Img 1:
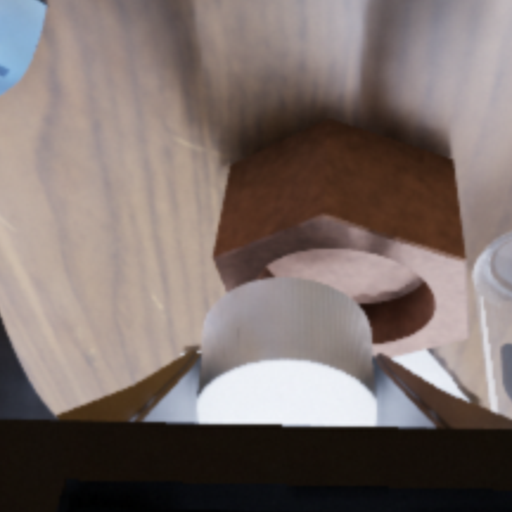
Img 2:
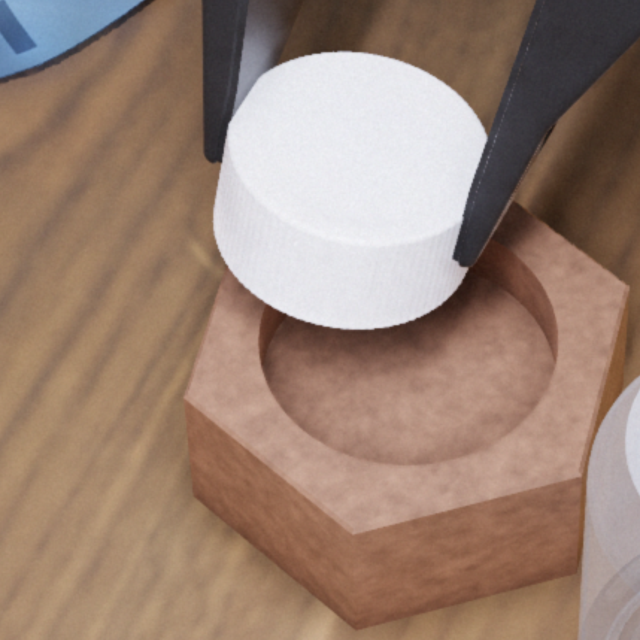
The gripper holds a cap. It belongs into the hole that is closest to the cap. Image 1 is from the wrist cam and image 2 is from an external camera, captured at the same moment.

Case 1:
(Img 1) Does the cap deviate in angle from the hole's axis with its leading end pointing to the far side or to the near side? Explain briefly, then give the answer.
Leading end at (286, 335)
10 mm back along its center line: (286, 380)
If it were straight, that would be at (281, 384)
The difference has a component of 3.7 px to the near side
At about 2.19 px/mm, that's 3.7 / 2.19 = 1.7 mm
Its back end leans asin(1.7 / 10) = 10° that way, so its leading end points to the far side
Answer: far side
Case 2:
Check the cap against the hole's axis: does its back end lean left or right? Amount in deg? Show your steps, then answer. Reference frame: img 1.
Leading end at (286, 335)
10 mm back along its center line: (286, 380)
If it were straight, that would be at (281, 384)
The difference has a component of 4.7 px right
At about 4.83 px/mm, that's 4.7 / 4.83 = 1.0 mm
Its back end leans asin(1.0 / 10) = 6° that way, so its leading end points left
Answer: right, 6 deg
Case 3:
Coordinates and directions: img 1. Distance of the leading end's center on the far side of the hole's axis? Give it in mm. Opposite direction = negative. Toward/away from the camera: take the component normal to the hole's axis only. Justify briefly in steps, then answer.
Img 1: leading end at (286, 335), hole at (343, 300)
Img 2: leading end at (342, 231), hole at (408, 339)
Let g be the gap along the axis, d the offset away from img 1's camera, and s the offset to the right in img 1
s ≈ -12.5 mm
In img 1 it looks 7.9 mm out along the axis: 0.88 g + 0.47 d + 0.02 s = 7.9
In img 2 it looks 15.4 mm out along the axis: 0.57 g - 0.75 d - 0.34 s = 15.4
Solving: g = 12.2 mm, d = -5.6 mm
Answer: -5.6
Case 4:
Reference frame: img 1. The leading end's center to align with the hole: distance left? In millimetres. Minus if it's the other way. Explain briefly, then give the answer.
Leading end at (286, 335), hole at (343, 300)
Gap along the axis ≈ 12.2 mm
Pushed straight in, it lands at (291, 281)
Its miss has a component of 53.1 px left
Scale that way ≈ 4.26 px/mm
Offset = 53.1 / 4.26 = 12.5 mm
Answer: -12.5
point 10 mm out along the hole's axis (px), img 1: (342, 344)
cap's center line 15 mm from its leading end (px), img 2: (357, 158)
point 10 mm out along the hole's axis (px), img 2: (407, 298)
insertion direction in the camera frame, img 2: [0.04, 0.56, 0.82]
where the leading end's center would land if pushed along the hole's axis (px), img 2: (344, 281)
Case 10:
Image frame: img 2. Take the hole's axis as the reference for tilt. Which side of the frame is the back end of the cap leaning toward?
Right
